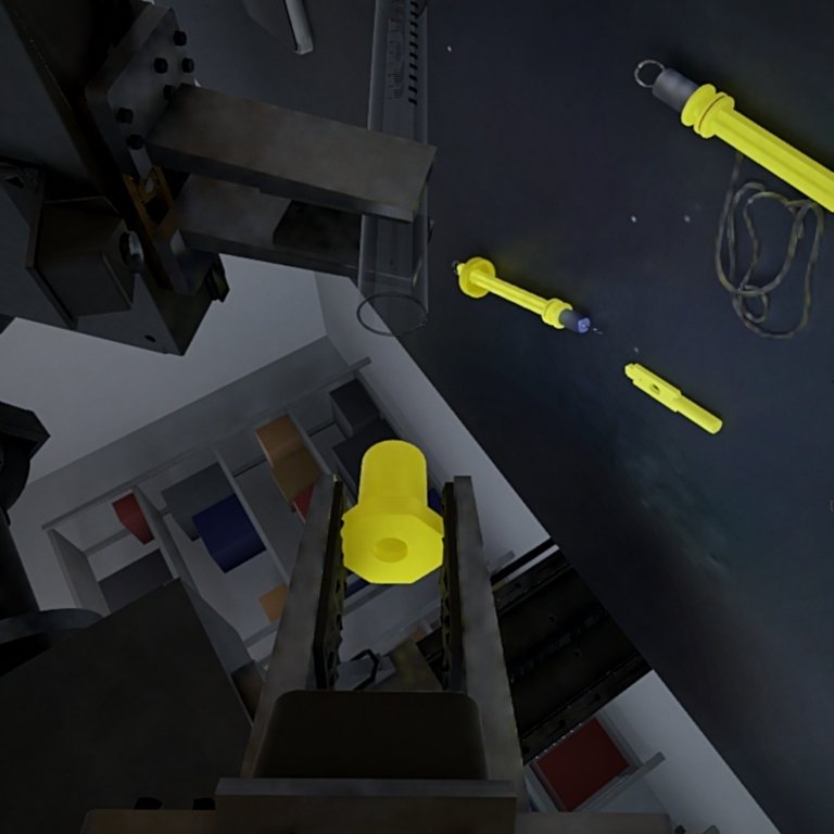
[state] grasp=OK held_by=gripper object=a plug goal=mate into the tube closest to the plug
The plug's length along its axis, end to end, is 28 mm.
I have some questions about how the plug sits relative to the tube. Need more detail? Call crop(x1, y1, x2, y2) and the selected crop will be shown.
crop(190, 250, 660, 720)
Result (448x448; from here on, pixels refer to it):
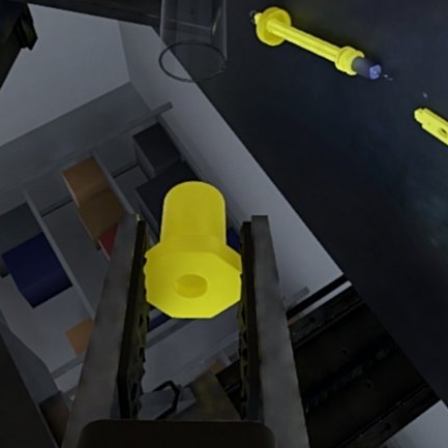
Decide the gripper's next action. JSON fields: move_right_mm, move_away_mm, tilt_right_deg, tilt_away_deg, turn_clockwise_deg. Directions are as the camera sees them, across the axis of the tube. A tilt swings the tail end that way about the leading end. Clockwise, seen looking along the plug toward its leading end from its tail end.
{"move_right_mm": -1.7, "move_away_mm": -10.2, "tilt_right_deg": 1, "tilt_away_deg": 24, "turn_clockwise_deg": 0}
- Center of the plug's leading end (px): (194, 203)
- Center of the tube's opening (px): (192, 63)
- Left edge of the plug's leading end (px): (164, 202)
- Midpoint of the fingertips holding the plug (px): (194, 253)
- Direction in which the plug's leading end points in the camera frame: [0.00, -0.62, 0.79]
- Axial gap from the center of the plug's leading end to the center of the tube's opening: 38.2 mm
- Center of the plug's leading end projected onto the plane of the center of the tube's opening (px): (197, 84)
